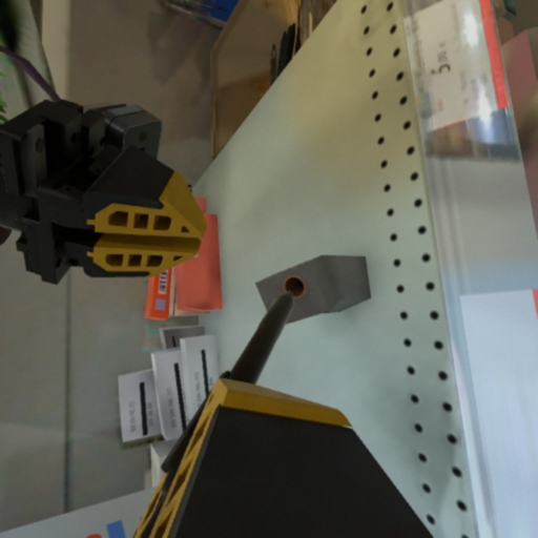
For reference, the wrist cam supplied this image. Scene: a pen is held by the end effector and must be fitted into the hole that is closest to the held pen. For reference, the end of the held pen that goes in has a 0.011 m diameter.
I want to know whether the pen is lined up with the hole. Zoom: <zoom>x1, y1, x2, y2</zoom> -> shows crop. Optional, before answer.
<zoom>240, 250, 350, 360</zoom>
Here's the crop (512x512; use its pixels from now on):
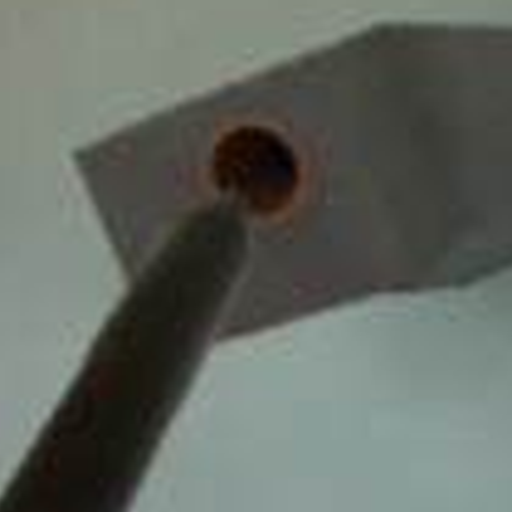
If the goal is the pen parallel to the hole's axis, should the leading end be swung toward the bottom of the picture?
yes
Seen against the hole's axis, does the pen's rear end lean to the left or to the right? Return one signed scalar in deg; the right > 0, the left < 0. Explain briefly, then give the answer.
Leading end at [234, 199]
50 mm back along its center line: [130, 383]
If it were straight, that would be at [43, 327]
The difference has a component of 82.9 px to the right
At about 8.88 px/mm, that's 82.9 / 8.88 = 9.3 mm
Its rear end leans asin(9.3 / 50) = 11° that way, so its leading end points to the left
Answer: 11
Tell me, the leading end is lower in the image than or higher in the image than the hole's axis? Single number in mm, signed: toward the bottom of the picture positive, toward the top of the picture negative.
-1.3
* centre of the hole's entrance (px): [254, 171]
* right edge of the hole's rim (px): [298, 177]
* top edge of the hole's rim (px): [255, 126]
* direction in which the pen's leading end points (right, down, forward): [0.27, -0.30, 0.91]
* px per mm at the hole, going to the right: 6.6
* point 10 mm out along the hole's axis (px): [226, 189]
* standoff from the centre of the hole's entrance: 17.7 mm
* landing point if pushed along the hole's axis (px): [284, 166]
